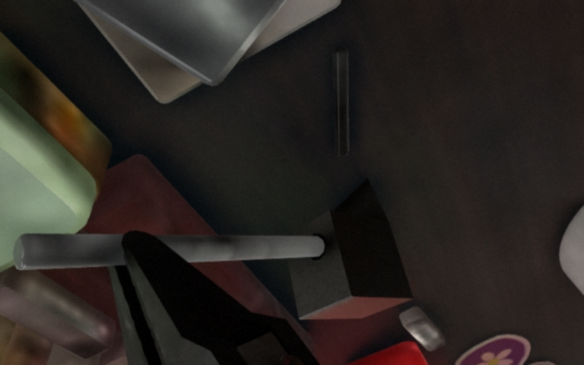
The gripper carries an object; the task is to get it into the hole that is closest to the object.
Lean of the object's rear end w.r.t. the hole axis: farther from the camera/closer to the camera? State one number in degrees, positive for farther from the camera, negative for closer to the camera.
-6.3
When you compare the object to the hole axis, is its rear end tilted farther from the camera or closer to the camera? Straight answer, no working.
closer
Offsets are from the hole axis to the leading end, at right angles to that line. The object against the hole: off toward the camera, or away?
toward the camera
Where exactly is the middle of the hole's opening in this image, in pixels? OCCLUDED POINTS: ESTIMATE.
(316, 246)
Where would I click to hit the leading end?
(317, 246)
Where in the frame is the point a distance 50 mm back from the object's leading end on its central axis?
(183, 248)
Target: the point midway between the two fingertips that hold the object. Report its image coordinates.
(120, 230)
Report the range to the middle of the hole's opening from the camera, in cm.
14.5 cm
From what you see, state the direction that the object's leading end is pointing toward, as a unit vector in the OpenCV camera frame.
[0.67, 0.10, 0.74]
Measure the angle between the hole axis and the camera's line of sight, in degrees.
44.5 degrees
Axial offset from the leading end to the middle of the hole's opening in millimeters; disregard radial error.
2 mm
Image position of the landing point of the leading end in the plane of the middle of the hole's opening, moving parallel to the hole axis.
(321, 247)
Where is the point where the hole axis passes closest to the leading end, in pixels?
(312, 245)
